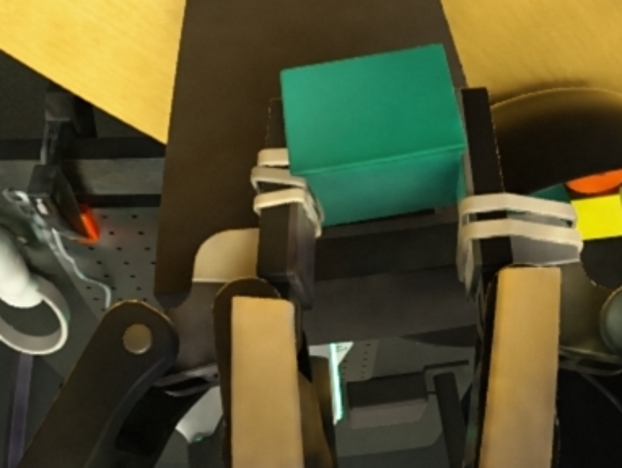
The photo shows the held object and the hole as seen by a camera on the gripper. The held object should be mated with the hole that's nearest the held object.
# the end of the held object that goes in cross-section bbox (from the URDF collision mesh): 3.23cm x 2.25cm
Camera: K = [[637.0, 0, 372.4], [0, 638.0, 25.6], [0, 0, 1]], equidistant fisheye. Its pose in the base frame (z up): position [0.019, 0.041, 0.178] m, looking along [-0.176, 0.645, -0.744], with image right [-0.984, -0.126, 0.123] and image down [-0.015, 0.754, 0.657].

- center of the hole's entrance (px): (371, 181)
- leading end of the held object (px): (380, 171)
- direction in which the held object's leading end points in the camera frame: [0.08, 0.55, 0.83]
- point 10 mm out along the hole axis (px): (370, 156)
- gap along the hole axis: 7 mm
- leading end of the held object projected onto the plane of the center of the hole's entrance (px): (381, 187)
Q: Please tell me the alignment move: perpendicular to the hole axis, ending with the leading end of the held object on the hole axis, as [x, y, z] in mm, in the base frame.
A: [2.1, 0.3, -2.2]
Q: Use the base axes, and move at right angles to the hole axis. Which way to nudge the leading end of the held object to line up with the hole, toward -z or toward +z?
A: -z
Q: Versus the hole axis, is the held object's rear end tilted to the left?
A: yes
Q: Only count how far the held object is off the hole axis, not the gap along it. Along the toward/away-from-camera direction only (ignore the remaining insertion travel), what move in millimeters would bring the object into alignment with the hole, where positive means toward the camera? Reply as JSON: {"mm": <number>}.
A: {"mm": -2}
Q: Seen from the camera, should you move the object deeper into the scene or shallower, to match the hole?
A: Deeper
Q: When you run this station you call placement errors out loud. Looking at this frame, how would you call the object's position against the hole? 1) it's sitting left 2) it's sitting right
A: 2
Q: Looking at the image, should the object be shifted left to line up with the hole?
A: Yes
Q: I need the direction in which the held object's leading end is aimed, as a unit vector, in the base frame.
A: [-0.23, 0.94, -0.25]
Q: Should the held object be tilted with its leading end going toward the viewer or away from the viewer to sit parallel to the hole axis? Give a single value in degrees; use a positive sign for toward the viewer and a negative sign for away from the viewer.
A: 15
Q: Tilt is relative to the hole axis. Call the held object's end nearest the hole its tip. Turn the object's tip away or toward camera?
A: toward
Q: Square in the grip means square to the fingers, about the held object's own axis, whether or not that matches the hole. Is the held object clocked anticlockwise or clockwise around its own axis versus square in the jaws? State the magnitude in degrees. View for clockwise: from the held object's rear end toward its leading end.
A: anticlockwise, 6°
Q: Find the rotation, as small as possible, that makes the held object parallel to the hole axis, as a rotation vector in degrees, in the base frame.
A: [14, 2, -5]
